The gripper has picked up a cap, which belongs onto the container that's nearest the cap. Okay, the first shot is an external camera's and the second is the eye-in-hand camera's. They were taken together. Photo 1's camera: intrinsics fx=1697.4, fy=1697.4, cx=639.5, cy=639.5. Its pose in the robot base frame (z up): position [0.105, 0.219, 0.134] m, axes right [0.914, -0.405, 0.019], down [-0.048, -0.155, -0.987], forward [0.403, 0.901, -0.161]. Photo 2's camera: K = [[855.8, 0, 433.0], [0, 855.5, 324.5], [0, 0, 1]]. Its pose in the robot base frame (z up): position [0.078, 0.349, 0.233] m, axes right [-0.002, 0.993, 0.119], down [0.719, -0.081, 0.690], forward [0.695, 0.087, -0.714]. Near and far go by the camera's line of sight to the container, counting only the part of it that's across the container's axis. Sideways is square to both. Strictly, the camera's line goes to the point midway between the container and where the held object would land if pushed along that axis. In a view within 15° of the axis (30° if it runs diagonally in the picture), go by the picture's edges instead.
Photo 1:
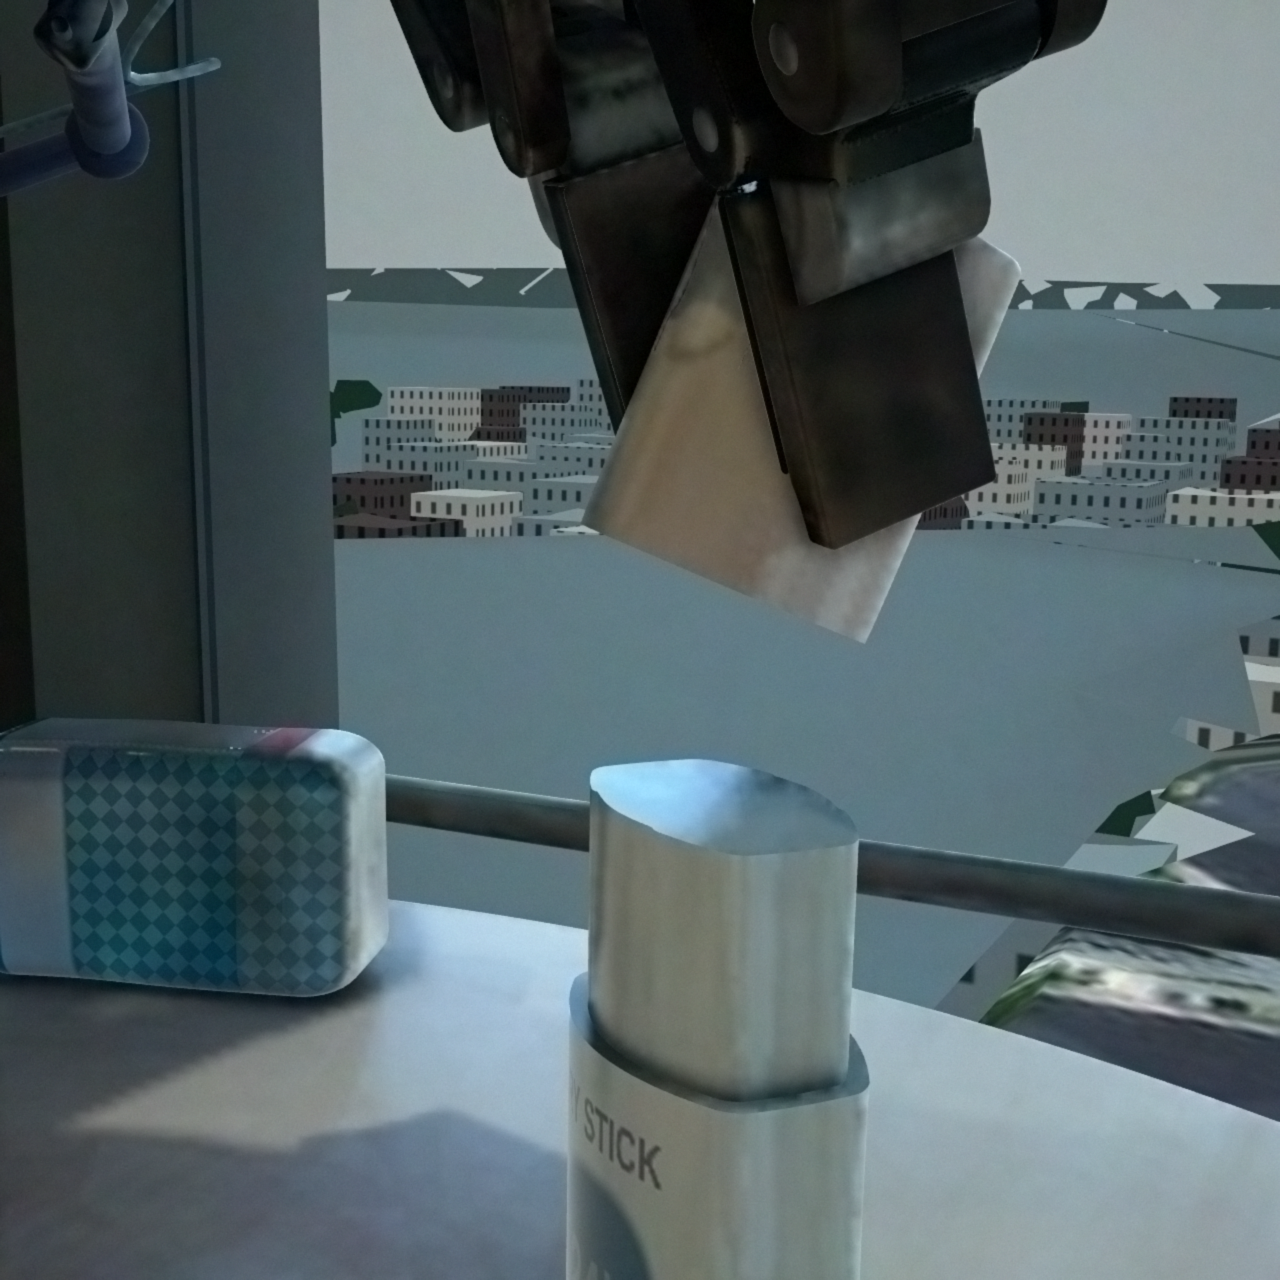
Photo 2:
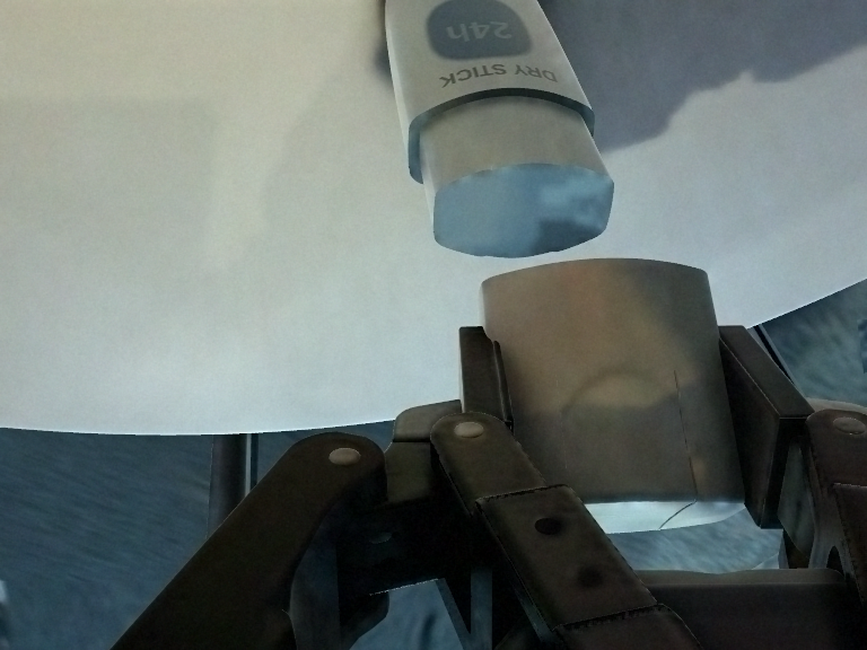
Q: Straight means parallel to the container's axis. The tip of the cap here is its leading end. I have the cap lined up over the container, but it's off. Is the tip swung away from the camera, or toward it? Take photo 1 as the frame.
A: Toward the camera.
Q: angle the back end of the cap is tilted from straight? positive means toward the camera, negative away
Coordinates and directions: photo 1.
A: -6°
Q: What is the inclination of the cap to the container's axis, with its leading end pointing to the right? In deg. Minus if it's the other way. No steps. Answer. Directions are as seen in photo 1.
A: -21
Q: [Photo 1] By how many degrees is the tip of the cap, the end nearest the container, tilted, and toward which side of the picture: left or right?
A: 21° to the left
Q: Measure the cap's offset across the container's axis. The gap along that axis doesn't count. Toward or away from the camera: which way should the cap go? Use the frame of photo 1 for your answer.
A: Toward the camera
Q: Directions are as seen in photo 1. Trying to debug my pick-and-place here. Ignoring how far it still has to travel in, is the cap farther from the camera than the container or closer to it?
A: Farther
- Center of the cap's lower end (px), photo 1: [713, 582]
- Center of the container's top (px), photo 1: [716, 799]
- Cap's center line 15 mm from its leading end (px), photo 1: [763, 463]
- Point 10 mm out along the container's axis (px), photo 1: [719, 713]
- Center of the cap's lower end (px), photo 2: [588, 293]
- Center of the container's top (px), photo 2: [523, 212]
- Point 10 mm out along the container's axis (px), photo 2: [532, 241]
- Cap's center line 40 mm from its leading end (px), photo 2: [612, 489]
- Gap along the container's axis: 23.7 mm
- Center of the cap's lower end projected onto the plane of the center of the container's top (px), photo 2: [562, 222]
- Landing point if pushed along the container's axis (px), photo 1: [708, 778]
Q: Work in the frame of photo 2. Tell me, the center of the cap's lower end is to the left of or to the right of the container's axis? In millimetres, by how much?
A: Right, 7.2 mm
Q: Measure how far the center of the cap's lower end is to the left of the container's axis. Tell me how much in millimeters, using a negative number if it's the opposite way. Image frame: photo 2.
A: -7.2
